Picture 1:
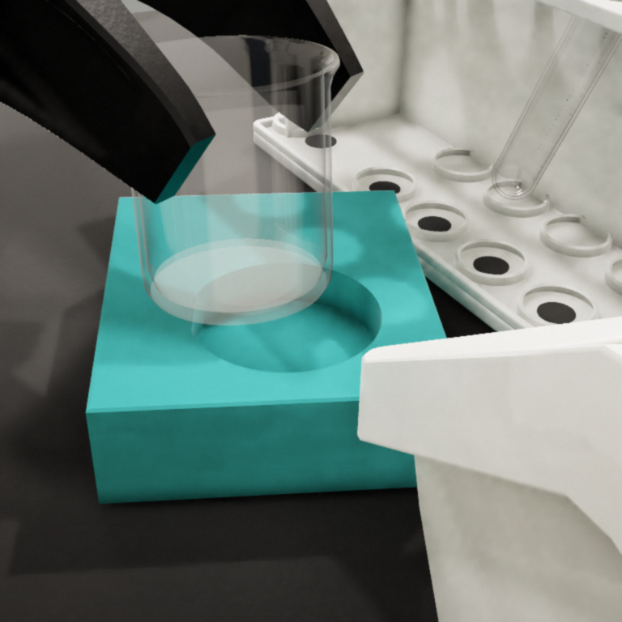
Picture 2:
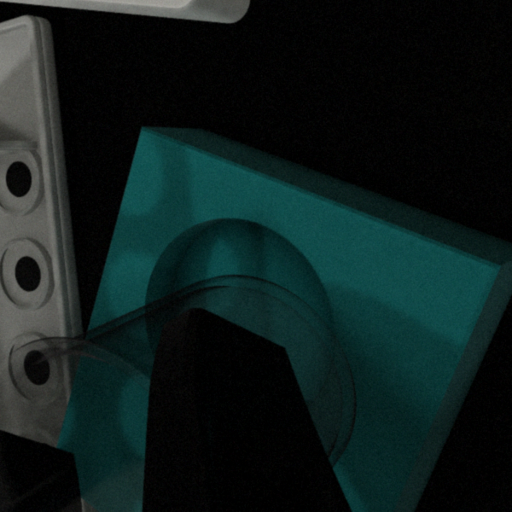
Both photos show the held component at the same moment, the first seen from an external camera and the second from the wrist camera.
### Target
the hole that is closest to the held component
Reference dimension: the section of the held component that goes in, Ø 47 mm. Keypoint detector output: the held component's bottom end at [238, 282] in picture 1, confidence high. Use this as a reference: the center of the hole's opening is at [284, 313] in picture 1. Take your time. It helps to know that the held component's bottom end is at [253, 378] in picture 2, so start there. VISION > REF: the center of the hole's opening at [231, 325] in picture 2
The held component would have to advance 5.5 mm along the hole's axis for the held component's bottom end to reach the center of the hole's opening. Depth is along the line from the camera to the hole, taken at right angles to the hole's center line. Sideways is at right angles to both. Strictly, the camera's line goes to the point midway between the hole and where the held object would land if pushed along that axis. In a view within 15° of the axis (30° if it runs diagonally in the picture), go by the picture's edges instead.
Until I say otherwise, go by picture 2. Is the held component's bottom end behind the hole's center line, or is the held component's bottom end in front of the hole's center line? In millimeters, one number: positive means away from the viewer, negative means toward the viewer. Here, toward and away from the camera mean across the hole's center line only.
-3.1

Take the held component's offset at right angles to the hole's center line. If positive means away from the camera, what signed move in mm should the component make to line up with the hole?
+3.1 mm

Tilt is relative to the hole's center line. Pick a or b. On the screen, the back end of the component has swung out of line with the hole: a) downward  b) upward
a

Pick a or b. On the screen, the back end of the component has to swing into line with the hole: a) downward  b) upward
b

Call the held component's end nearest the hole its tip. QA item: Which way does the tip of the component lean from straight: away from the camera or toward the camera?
The tip leans 3° toward the camera.

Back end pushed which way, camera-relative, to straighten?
Toward the camera.
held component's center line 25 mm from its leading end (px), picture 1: [232, 188]
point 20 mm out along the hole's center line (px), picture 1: [285, 243]
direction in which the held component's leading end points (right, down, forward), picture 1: [0.02, 0.88, 0.47]
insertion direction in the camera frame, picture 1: [-0.02, 0.83, 0.56]
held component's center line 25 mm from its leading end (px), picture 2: [189, 422]
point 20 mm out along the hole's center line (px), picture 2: [182, 342]
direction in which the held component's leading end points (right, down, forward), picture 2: [0.63, -0.20, 0.75]
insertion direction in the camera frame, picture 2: [0.63, -0.09, 0.77]
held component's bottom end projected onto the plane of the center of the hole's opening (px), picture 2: [265, 372]
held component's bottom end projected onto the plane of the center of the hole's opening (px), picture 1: [239, 301]

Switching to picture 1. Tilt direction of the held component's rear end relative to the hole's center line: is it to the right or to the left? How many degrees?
2° left

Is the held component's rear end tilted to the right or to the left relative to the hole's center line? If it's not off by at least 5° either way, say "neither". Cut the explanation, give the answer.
neither

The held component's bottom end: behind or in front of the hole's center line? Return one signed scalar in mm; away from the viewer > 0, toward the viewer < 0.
5.6
